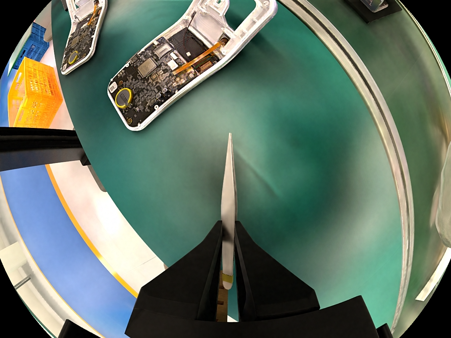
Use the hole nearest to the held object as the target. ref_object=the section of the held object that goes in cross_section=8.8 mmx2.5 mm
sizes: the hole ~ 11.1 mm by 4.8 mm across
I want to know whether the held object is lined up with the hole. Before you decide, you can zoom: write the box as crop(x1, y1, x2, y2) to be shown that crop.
crop(180, 230, 280, 330)
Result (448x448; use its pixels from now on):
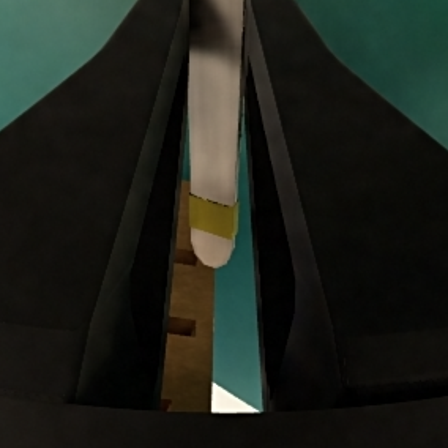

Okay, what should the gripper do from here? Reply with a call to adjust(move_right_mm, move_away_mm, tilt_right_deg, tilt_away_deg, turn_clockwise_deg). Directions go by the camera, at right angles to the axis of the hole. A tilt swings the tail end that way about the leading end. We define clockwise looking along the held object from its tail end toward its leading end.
adjust(-4.1, -5.5, 11, 4, -23)

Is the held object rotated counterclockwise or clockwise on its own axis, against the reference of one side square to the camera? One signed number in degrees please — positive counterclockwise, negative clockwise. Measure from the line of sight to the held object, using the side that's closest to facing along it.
-24

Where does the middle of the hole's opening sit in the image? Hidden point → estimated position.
(168, 324)

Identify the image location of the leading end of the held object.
(212, 262)

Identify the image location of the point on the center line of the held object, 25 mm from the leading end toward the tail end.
(213, 173)

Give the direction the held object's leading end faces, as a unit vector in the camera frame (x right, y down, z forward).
[0.00, 0.99, 0.14]

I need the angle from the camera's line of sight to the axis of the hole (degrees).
38

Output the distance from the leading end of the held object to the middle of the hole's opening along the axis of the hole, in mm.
17

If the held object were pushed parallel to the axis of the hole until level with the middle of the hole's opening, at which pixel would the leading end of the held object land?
(194, 311)

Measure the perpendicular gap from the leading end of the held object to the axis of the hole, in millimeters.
7
